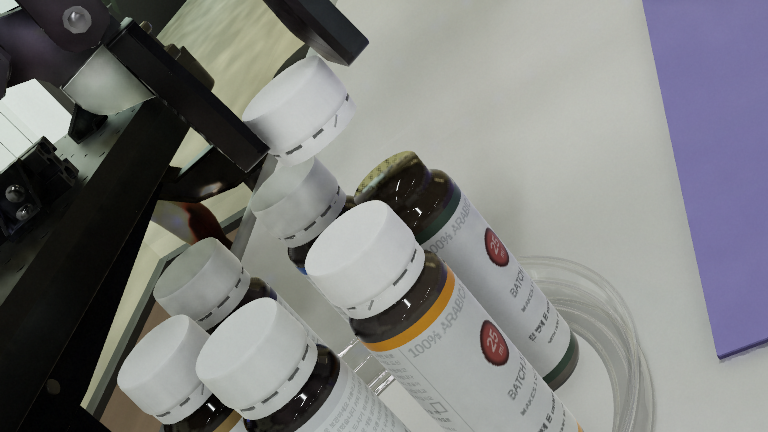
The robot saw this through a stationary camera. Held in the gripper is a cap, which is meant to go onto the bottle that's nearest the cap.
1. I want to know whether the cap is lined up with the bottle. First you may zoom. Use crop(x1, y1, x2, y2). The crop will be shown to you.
crop(210, 10, 500, 300)
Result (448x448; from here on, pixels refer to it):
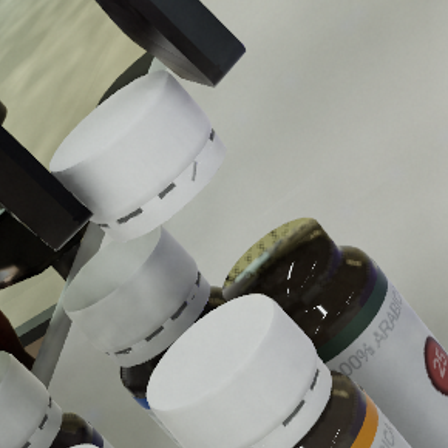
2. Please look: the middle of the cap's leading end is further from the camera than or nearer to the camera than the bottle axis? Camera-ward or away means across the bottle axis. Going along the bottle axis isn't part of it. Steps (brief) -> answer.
Bottom at (168, 192), bottle at (270, 259)
Gap along the axis ≈ 20.7 mm
Pushed straight on, it lands at (256, 296)
Its miss has a component of 19.8 px nearer to the camera
Scale that way ≈ 2.58 px/mm
Offset = 19.8 / 2.58 = 7.7 mm
=> nearer
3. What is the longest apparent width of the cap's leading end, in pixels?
147
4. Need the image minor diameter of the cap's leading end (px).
42
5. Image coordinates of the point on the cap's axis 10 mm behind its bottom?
(123, 138)
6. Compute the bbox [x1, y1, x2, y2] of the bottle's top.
[221, 217, 320, 302]
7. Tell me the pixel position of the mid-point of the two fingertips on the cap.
(133, 147)
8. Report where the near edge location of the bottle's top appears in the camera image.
(286, 276)
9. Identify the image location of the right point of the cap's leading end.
(225, 144)
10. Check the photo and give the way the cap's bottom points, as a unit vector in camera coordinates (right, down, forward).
[0.60, 0.71, 0.38]
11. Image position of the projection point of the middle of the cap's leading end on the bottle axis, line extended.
(185, 157)
